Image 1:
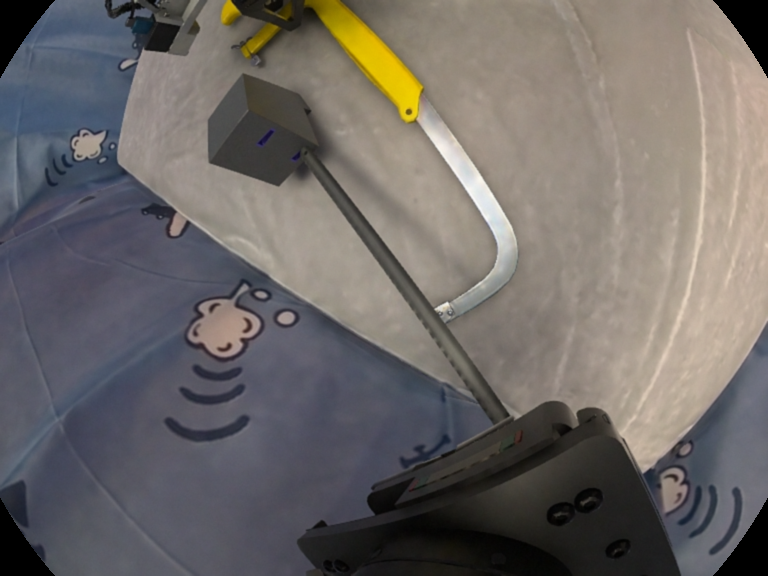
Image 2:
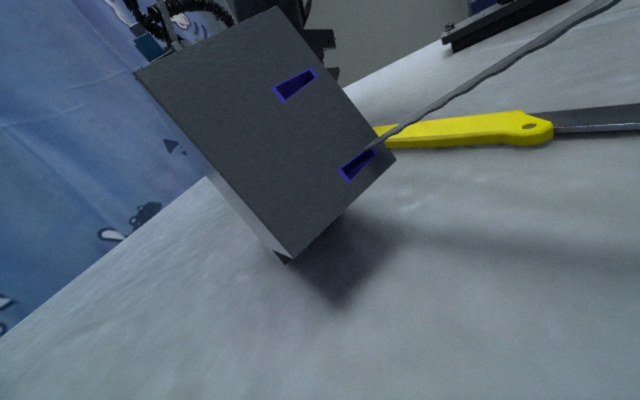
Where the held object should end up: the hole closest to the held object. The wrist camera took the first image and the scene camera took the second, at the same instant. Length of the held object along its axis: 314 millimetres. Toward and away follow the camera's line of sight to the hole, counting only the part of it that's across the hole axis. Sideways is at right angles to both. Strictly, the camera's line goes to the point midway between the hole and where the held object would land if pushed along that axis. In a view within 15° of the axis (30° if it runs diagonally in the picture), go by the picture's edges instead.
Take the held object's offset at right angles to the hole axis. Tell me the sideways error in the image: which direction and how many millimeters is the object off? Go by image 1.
Right, 2.9 mm
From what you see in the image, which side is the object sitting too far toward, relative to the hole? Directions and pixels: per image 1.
The right
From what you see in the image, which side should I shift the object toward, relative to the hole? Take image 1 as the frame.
The left
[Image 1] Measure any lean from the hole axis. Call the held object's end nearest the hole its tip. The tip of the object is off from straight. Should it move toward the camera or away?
toward
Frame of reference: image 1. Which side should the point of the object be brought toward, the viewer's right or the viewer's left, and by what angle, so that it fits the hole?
The viewer's right, 11.4°
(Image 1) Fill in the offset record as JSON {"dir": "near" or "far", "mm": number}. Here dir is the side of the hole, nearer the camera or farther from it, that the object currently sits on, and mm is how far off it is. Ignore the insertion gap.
{"dir": "near", "mm": 5.3}
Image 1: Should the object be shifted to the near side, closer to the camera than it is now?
No
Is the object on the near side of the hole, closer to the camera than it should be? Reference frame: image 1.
Yes
